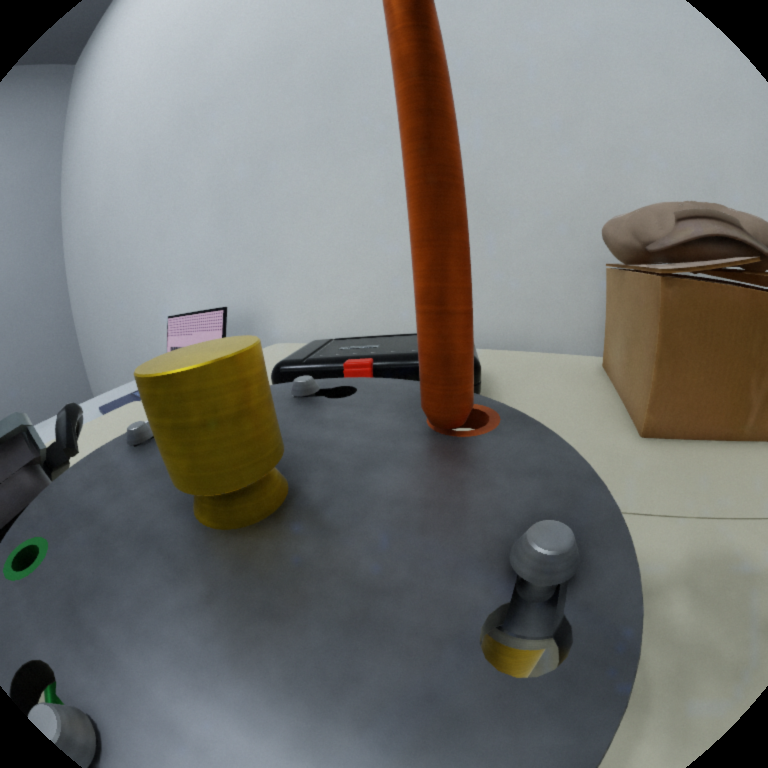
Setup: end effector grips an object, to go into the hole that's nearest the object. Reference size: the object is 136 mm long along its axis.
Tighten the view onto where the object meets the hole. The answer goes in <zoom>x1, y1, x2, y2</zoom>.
<zoom>270, 210, 580, 520</zoom>
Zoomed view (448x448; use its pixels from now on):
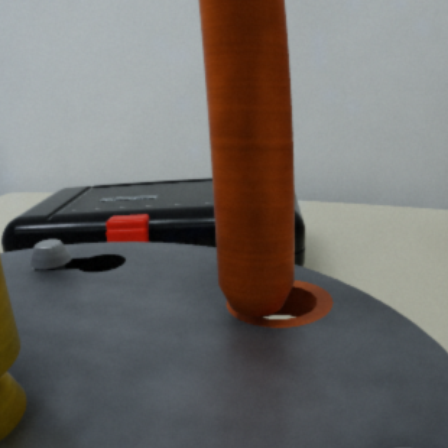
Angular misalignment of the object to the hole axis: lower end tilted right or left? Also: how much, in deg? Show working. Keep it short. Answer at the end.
Lower end at (256, 303)
30 mm back along its center line: (249, 112)
If it were straight, that would be at (247, 112)
The difference has a component of 2.9 px right
At about 7.01 px/mm, that's 2.9 / 7.01 = 0.4 mm
Its top leans asin(0.4 / 30) = 1° that way, so its lower end points left
Answer: left, 1°
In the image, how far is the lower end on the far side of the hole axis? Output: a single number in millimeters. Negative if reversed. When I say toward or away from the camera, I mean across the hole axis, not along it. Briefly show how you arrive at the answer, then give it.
Lower end at (256, 303), hole at (279, 301)
Gap along the axis ≈ 1.4 mm
Pushed straight in, it lands at (256, 311)
Its miss has a component of 9.5 px toward the camera
Scale that way ≈ 2.76 px/mm
Offset = 9.5 / 2.76 = 3.4 mm
Answer: -3.4
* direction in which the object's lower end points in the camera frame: [0.09, 0.94, 0.34]
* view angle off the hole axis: 64°
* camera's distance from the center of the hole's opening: 8.2 cm
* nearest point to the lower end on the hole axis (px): (279, 293)
